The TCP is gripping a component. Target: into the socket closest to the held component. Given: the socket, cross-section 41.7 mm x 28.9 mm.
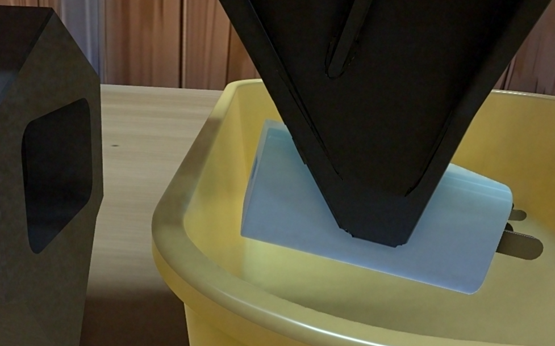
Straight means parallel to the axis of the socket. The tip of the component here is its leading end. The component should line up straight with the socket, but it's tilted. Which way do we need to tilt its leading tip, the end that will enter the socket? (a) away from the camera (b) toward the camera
a

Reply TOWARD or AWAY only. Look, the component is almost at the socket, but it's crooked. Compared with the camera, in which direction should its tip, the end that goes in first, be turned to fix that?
AWAY

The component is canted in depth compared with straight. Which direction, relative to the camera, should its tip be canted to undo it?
Away from the camera

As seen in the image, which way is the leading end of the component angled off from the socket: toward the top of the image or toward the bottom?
top

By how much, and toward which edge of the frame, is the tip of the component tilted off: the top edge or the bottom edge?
10° toward the top edge

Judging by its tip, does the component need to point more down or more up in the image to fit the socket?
down

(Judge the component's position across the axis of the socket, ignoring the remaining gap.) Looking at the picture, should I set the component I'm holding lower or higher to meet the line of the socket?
lower

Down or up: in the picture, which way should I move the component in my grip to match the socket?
down

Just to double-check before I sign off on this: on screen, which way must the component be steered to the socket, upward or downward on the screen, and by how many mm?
Downward, 2.3 mm
